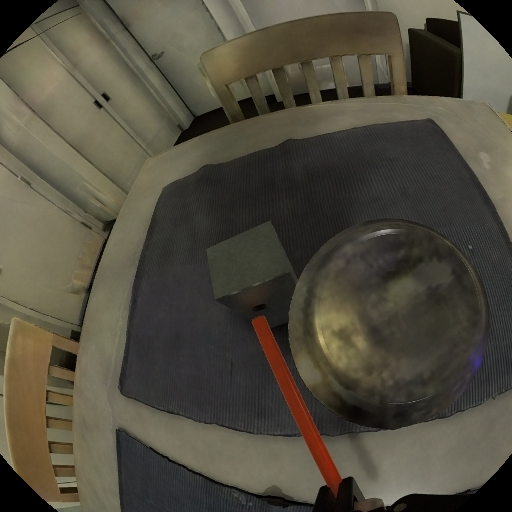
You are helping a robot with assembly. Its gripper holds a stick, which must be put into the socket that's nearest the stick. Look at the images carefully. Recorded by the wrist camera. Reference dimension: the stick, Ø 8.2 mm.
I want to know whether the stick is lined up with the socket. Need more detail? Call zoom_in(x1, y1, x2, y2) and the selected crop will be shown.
zoom_in(210, 280, 310, 380)
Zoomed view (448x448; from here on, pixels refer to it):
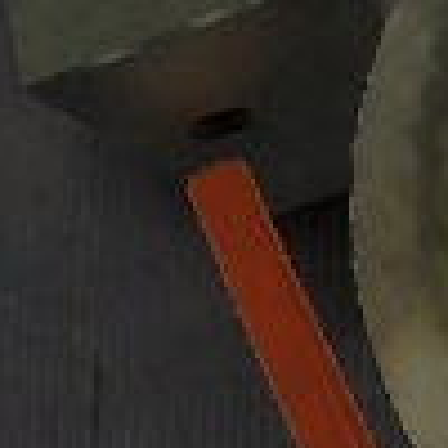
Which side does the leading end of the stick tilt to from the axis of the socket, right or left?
Left
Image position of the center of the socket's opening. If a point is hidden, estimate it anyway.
[221, 124]
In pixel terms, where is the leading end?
[215, 175]
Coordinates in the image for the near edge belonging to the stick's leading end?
[211, 164]
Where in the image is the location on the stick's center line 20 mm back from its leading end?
[276, 314]
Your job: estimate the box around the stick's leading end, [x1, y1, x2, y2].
[185, 159, 244, 190]
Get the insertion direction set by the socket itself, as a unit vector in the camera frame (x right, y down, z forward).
[-0.25, -0.81, 0.53]
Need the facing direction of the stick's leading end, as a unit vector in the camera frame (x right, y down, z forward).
[-0.37, -0.74, 0.57]
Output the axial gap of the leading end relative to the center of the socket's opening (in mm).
6
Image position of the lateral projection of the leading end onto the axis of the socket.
[234, 169]
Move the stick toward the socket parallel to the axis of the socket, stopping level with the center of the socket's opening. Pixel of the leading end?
[202, 130]
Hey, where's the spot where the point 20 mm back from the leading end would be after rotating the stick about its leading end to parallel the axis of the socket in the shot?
[257, 323]
